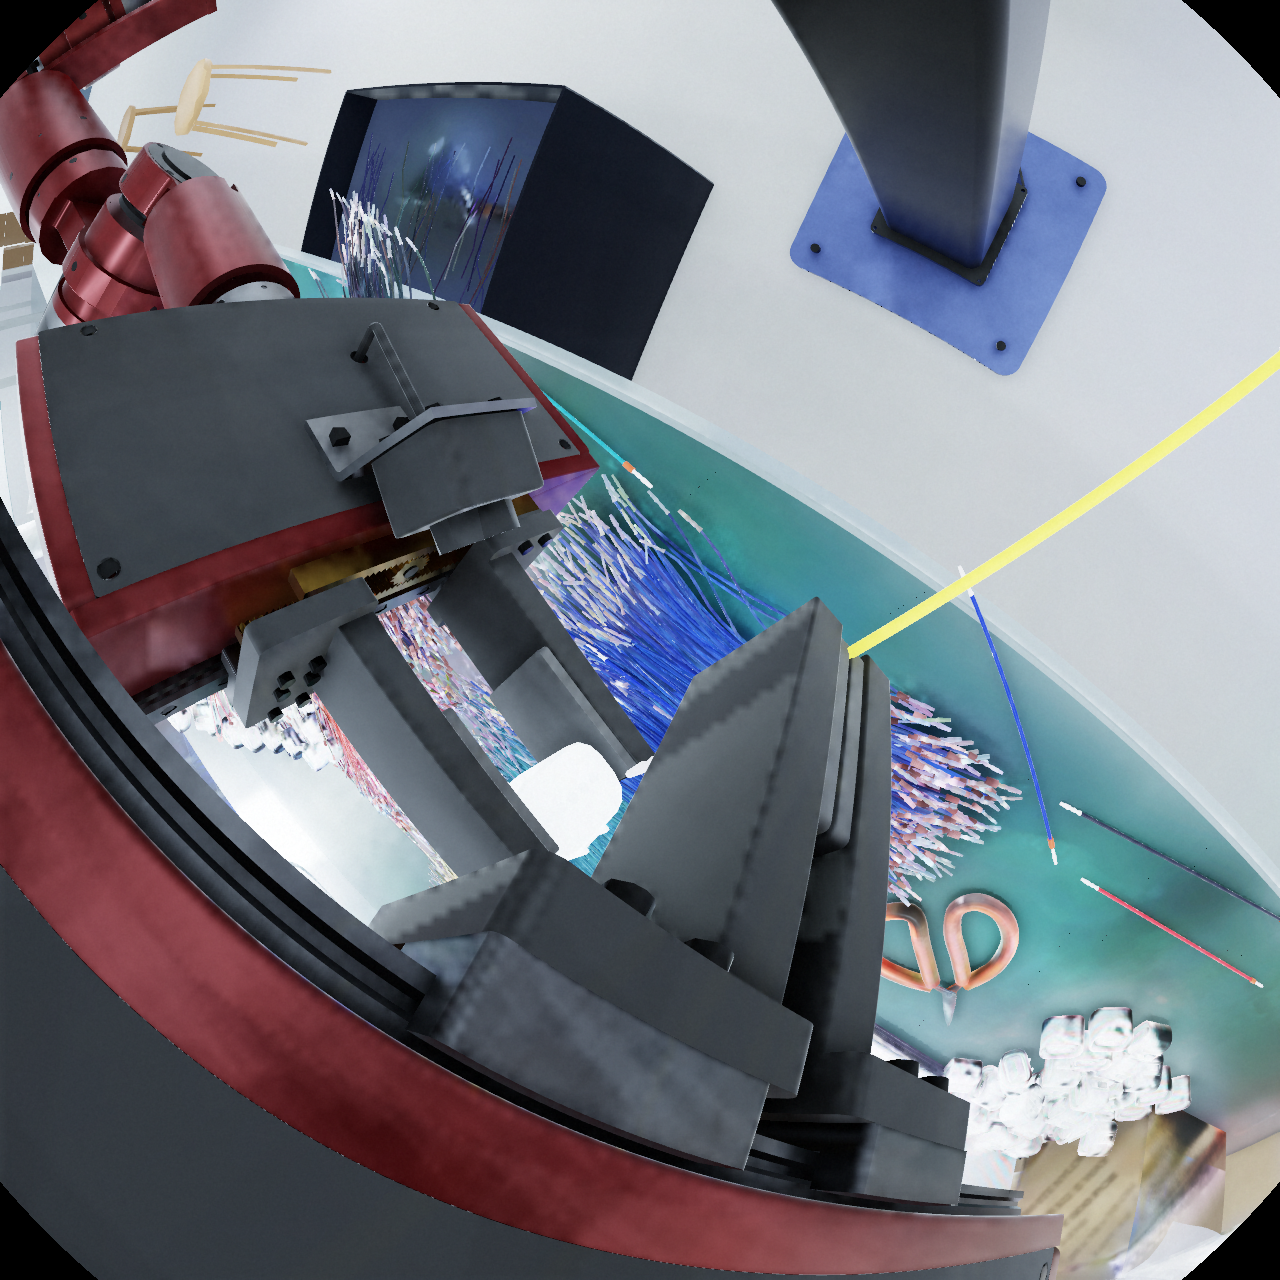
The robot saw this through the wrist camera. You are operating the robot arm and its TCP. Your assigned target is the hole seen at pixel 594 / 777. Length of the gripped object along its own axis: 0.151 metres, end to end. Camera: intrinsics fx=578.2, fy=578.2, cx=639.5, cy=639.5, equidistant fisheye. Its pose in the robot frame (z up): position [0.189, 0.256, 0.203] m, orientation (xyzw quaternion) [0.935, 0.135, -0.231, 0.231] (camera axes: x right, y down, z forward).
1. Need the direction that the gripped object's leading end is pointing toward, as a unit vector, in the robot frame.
[-0.59, -0.80, -0.01]
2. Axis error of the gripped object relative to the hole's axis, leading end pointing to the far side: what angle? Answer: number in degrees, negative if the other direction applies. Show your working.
If it were straight, the gripped object would be seen about 44° from end-on
It's seen about 43° from end-on
Its rear end leans 44 - 43 = 1° to the near side, so its leading end points to the far side
Answer: 1
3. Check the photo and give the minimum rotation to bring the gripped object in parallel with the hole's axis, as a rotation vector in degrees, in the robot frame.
[0, 0, -1]
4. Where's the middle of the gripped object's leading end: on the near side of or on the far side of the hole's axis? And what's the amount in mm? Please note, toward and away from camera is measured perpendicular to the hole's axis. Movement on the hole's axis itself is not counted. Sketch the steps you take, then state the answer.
Leading end at [628, 774], hole at [594, 777]
Gap along the axis ≈ 12.7 mm
Pushed straight in, it lands at [593, 791]
Its miss has a component of 7.0 px to the near side
Scale that way ≈ 3.32 px/mm
Offset = 7.0 / 3.32 = 2.1 mm
Answer: Near side, 2.1 mm
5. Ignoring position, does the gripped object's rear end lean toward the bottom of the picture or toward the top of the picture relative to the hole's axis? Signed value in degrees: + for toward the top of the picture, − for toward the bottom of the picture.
1
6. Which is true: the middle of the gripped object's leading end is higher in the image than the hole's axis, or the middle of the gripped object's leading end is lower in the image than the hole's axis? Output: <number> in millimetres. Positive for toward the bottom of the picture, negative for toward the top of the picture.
2.7
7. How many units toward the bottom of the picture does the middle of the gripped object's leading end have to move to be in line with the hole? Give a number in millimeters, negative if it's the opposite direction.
-2.7
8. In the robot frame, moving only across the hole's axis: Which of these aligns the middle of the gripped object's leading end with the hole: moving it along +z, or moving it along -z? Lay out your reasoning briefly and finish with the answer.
Move toward the bottom of the picture ≈ -2.7 mm, along [0.77, -0.59, 0.24]
Move to the far side ≈ 2.1 mm, along [0.19, -0.15, -0.97]
z: -2.7 × 0.24 + 2.1 × -0.97 = -2.7 mm
Answer: -z
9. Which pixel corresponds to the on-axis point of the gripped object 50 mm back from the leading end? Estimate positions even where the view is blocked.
[820, 670]
